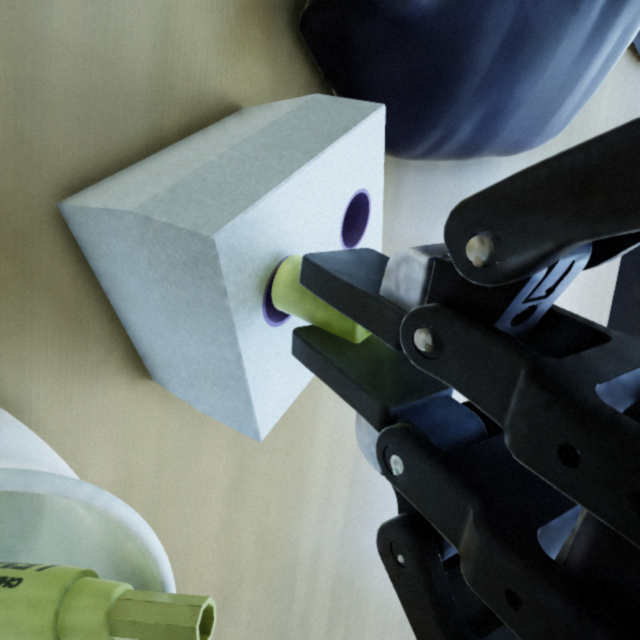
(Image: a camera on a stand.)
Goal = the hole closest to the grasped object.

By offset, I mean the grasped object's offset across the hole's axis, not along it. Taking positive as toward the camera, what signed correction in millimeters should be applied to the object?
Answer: -5.8 mm
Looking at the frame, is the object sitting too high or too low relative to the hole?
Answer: Too high
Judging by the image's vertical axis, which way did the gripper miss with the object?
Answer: Up
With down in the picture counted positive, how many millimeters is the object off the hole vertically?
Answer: -2.7 mm
